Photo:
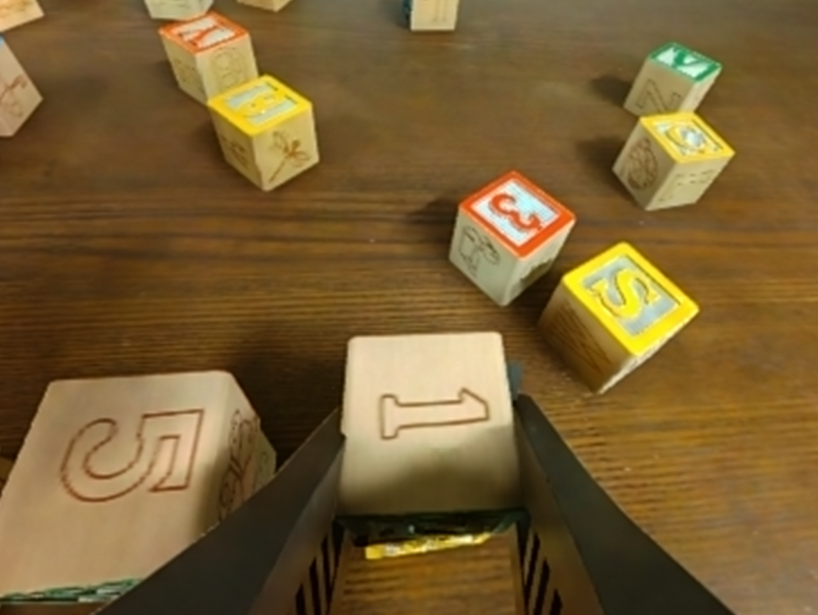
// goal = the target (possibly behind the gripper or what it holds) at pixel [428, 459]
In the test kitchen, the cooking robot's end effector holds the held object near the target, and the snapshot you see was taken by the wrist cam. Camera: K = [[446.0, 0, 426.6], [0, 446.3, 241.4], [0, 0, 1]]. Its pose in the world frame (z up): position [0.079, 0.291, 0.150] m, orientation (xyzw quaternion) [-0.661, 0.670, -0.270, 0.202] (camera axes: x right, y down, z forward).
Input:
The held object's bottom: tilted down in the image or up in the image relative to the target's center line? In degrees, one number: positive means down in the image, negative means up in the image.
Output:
0
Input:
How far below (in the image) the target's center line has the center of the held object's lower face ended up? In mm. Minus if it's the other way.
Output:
0
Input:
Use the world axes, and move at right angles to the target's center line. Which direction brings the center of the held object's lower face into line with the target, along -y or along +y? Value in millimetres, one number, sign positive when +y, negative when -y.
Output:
0
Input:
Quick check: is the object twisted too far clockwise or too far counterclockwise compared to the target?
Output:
clockwise
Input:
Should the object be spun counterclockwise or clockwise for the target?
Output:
Counterclockwise
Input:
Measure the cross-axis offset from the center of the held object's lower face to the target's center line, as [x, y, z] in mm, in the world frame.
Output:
[0.2, -0.2, 0.0]
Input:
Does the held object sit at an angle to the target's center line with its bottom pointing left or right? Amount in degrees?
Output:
right, 6°
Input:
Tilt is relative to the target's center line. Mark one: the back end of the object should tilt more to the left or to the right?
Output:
right
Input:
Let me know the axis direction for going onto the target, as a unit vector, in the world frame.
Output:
[0.00, 0.00, -1.00]
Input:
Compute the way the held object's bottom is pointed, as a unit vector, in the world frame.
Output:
[0.00, -0.10, -0.99]
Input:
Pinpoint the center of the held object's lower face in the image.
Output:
(429, 456)
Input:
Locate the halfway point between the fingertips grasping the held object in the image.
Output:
(430, 428)
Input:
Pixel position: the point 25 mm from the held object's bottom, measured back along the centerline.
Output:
(427, 421)
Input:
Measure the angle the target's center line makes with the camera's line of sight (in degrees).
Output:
14°
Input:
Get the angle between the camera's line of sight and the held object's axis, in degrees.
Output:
13°
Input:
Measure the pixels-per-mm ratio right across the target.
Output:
4.4
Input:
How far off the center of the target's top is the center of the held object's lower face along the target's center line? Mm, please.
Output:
Hard to tell from nearly end-on: about 0 to 8 mm. A side view would help.
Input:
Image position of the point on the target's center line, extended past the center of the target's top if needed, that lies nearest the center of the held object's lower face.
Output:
(429, 455)
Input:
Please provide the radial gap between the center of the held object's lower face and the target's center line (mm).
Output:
0 mm
